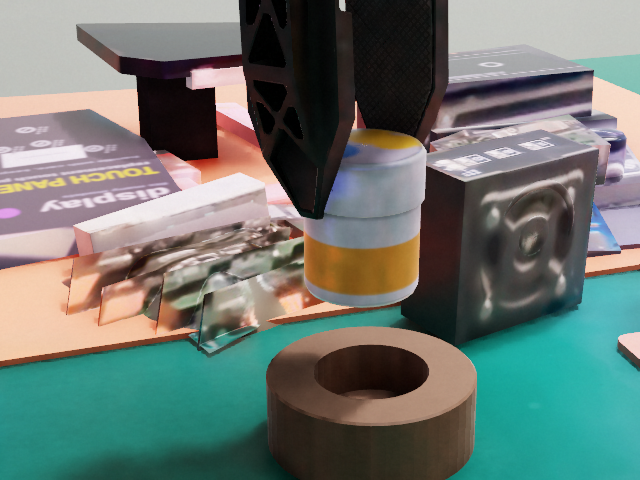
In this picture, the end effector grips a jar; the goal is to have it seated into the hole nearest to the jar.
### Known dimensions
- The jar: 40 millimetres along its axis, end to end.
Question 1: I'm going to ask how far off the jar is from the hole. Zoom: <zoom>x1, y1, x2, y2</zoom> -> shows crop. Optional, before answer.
<zoom>190, 90, 580, 480</zoom>
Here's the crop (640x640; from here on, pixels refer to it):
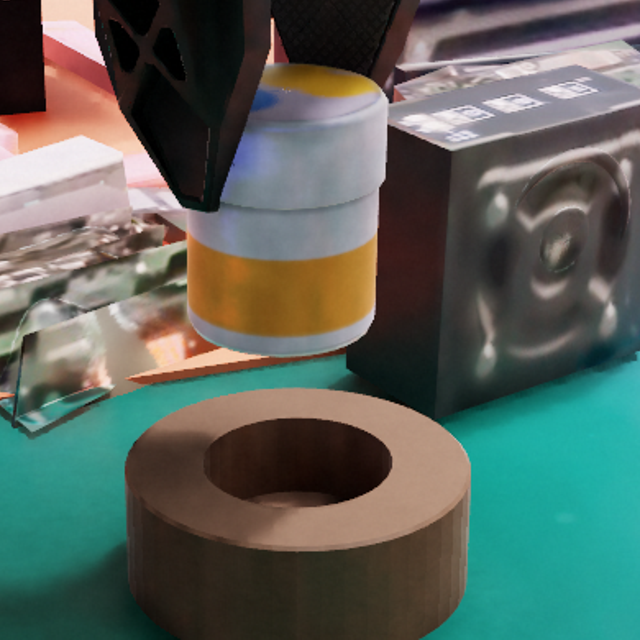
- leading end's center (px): (280, 318)
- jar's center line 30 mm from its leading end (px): (284, 146)
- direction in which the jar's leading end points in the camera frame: [0.00, 0.93, 0.37]
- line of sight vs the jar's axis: 66°
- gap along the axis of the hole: 25 mm
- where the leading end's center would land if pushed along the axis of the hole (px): (280, 454)
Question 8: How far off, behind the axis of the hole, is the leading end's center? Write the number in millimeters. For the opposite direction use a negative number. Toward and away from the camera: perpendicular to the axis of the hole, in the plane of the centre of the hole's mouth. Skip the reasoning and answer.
+2
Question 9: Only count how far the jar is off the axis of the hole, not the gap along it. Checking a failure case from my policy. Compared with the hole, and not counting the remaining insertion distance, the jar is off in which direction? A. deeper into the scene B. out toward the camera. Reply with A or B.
A
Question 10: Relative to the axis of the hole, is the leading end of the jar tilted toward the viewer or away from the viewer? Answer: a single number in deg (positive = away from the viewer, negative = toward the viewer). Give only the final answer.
+1
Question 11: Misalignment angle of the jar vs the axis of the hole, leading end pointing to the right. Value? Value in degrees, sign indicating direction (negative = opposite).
-1
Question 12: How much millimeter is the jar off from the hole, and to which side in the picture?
3 mm to the left
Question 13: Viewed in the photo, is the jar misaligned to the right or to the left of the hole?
Left
